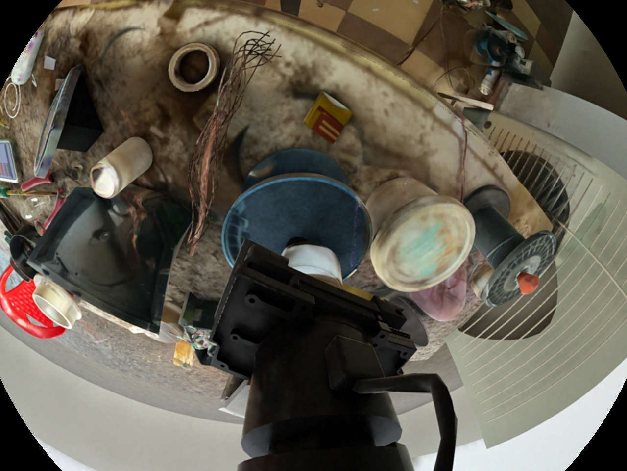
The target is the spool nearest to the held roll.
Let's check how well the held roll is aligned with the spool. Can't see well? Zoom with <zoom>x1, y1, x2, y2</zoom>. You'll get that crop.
<zoom>180, 100, 470, 390</zoom>
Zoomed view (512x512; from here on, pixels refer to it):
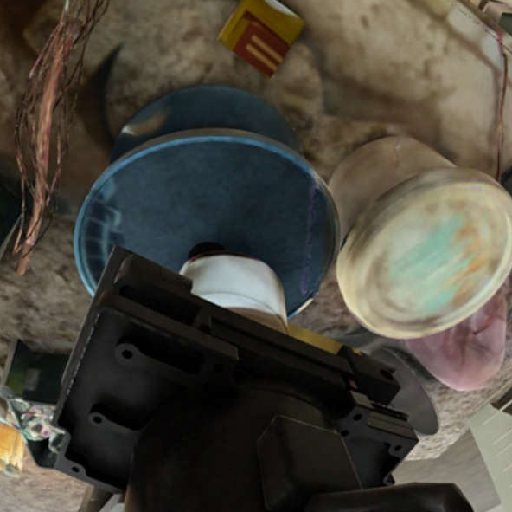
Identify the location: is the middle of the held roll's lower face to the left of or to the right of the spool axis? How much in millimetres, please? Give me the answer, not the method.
Right, 8.0 mm
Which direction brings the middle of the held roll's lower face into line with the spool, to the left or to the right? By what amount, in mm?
Left, 8.0 mm
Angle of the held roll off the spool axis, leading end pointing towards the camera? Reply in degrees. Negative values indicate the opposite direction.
-3
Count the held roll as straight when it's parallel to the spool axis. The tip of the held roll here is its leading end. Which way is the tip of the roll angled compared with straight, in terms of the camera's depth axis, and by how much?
Away from the camera, 3°
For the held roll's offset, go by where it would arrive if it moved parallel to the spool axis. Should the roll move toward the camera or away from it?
toward
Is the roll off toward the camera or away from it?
away
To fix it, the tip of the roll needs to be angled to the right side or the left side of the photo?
It needs to be angled to the left side.
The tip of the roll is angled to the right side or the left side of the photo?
It is angled to the right side.
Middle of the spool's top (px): [209, 257]
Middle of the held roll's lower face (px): [229, 292]
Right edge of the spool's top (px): [335, 245]
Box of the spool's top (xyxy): [80, 139, 334, 338]
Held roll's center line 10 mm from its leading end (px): [226, 306]
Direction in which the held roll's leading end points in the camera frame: [0.13, -0.59, 0.80]
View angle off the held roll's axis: 44 degrees
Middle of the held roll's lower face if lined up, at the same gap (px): [210, 274]
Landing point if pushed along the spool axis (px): [227, 275]
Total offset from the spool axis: 15.4 mm
